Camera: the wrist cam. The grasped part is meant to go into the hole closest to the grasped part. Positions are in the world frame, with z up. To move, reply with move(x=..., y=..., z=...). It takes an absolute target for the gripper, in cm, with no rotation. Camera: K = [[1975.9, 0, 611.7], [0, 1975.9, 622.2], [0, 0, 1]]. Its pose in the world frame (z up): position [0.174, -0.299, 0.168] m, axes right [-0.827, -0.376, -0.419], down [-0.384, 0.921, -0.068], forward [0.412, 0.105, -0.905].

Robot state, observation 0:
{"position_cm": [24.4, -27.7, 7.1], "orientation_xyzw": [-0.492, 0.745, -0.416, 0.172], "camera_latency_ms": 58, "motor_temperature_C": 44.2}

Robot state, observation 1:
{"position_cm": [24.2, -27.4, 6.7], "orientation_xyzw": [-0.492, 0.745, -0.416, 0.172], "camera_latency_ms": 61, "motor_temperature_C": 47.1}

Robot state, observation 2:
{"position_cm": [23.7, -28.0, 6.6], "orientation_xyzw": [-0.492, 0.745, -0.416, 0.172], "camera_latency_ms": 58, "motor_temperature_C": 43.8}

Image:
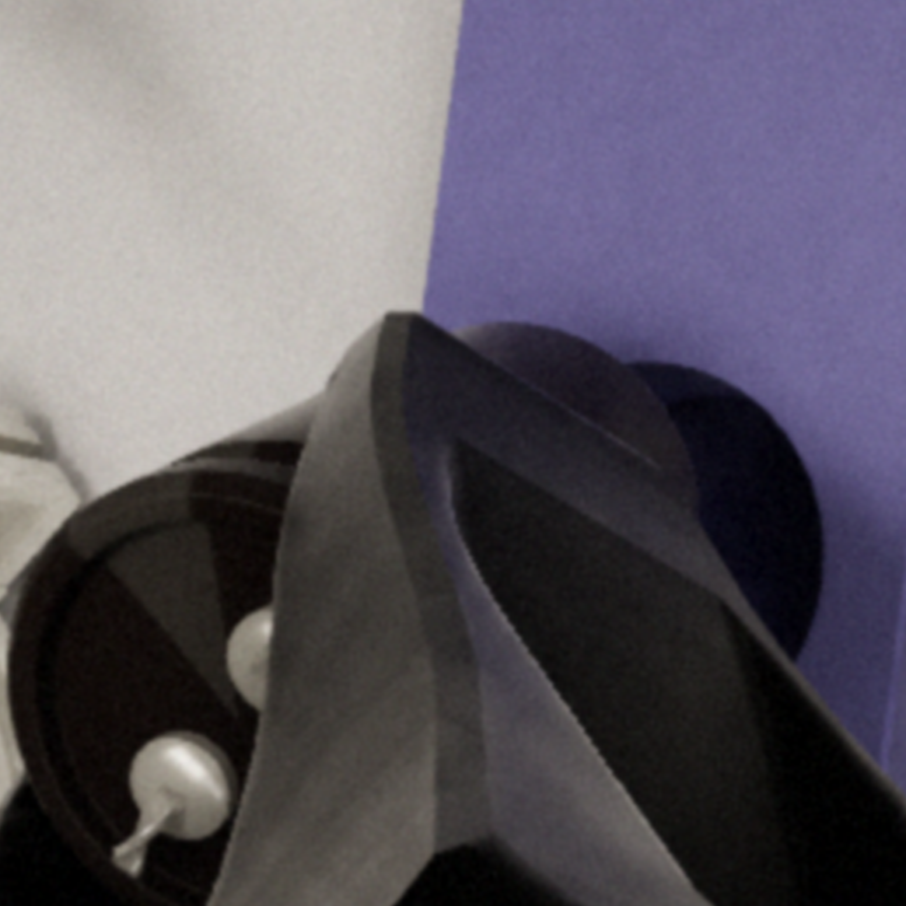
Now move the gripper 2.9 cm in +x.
move(x=26.6, y=-28.0, z=6.6)
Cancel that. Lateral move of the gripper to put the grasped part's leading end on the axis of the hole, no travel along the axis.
move(x=23.1, y=-27.8, z=6.6)
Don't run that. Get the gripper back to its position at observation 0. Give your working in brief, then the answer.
Now at [23.7, -28.0, 6.6]
Move by [0.7, 0.3, 0.5]
x: 23.7 + 0.7 = 24.4
y: -28.0 + 0.3 = -27.7
z: 6.6 + 0.5 = 7.1
So: move(x=24.4, y=-27.7, z=7.1)
